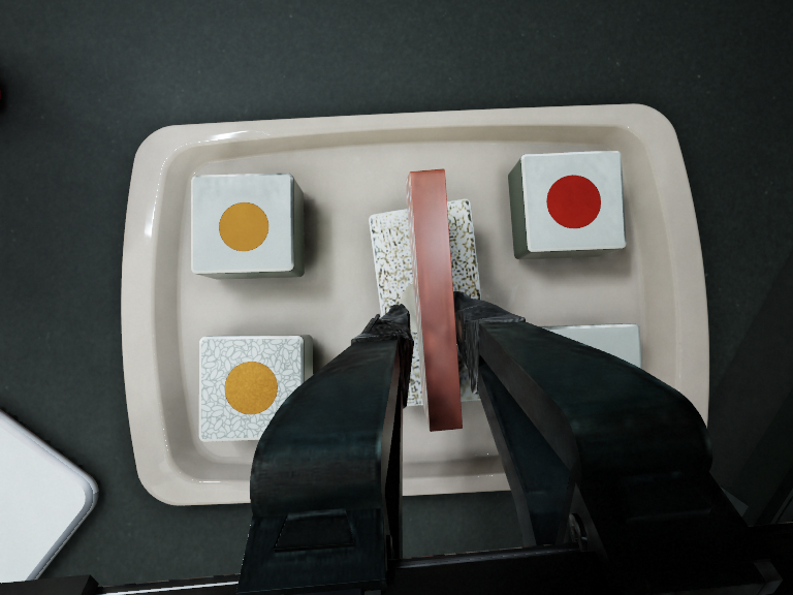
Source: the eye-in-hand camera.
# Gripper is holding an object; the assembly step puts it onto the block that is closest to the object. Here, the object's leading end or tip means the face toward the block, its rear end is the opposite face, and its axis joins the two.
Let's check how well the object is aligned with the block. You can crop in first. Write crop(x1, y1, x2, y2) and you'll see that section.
crop(160, 150, 600, 590)
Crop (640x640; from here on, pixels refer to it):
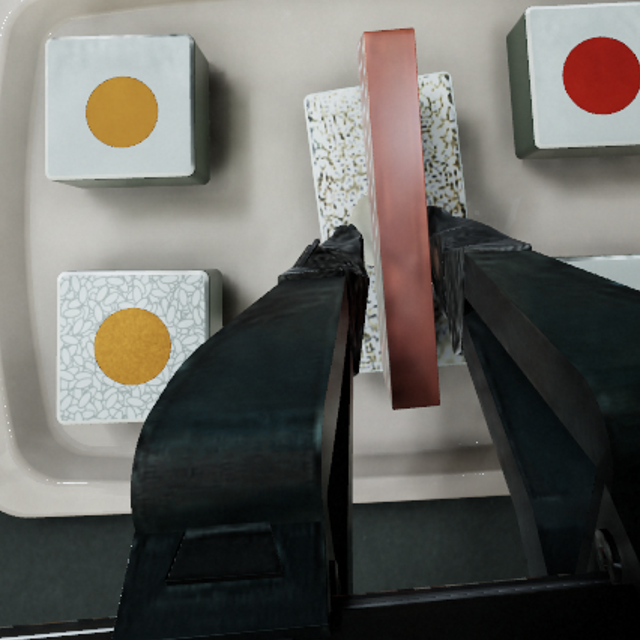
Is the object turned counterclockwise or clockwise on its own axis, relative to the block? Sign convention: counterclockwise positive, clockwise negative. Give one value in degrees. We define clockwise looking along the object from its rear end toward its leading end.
-1
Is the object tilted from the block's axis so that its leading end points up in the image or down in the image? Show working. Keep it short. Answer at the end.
Leading end at (390, 211)
20 mm back along its center line: (400, 223)
If it were straight, that would be at (398, 205)
The difference has a component of 18.8 px down in the image
At about 4.98 px/mm, that's 18.8 / 4.98 = 3.8 mm
Its rear end leans asin(3.8 / 20) = 11° that way, so its leading end points up in the image
Answer: Up
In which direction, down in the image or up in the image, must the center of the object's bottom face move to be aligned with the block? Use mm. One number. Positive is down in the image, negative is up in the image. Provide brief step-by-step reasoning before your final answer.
Leading end at (390, 211), block at (393, 222)
Gap along the axis ≈ 10.3 mm
Pushed straight on, it lands at (386, 214)
Its miss has a component of 7.8 px up in the image
Scale that way ≈ 4.07 px/mm
Offset = 7.8 / 4.07 = 1.9 mm
Answer: 1.9
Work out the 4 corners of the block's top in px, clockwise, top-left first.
(301, 86), (452, 71), (486, 360), (331, 377)
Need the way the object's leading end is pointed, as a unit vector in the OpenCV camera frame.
[-0.03, -0.13, 0.99]
